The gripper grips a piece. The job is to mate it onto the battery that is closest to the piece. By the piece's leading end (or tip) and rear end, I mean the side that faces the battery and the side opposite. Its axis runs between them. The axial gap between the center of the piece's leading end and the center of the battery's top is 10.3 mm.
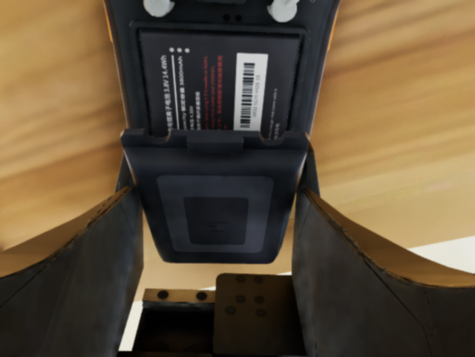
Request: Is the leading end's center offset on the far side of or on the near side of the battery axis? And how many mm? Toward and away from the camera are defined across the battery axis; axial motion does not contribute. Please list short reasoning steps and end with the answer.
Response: Leading end at [217, 204], battery at [219, 129]
Gap along the axis ≈ 10.3 mm
Pushed straight on, it lands at [218, 185]
Its miss has a component of 55.1 px to the far side
Scale that way ≈ 1.83 px/mm
Offset = 55.1 / 1.83 = 30.1 mm
=> 30.1 mm to the far side

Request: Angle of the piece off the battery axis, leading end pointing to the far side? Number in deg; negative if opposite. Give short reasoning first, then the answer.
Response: Leading end at [217, 204]
10 mm back along its center line: [216, 226]
If it were straight, that would be at [216, 224]
The difference has a component of 2.3 px to the far side
At about 1.55 px/mm, that's 2.3 / 1.55 = 1.5 mm
Its rear end leans asin(1.5 / 10) = 9° that way, so its leading end points to the near side
=> -9

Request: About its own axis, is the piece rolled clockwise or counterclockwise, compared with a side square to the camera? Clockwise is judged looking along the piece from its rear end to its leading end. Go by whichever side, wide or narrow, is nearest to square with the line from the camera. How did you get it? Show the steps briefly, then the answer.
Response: Across its leading end, its midline runs from [143, 203] to [291, 205]
Square to the camera, that would run from [142, 201] to [291, 206]
So it's rolled about 2° counterclockwise
=> counterclockwise

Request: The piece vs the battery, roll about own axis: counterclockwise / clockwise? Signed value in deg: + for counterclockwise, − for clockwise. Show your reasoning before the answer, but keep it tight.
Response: Across its leading end, its midline runs from [143, 203] to [291, 205]
Matched to the battery, that would run from [142, 202] to [291, 206]
So it's rolled about 1° counterclockwise
=> +1

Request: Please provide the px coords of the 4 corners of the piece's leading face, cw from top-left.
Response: [118, 127], [311, 130], [279, 251], [158, 250]

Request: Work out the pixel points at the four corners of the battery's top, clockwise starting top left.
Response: [138, 31], [304, 39], [275, 197], [160, 193]

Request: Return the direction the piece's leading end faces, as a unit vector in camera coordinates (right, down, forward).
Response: [0.00, -0.82, 0.57]

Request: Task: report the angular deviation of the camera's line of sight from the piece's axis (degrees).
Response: 59

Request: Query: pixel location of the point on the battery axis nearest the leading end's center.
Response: [218, 148]
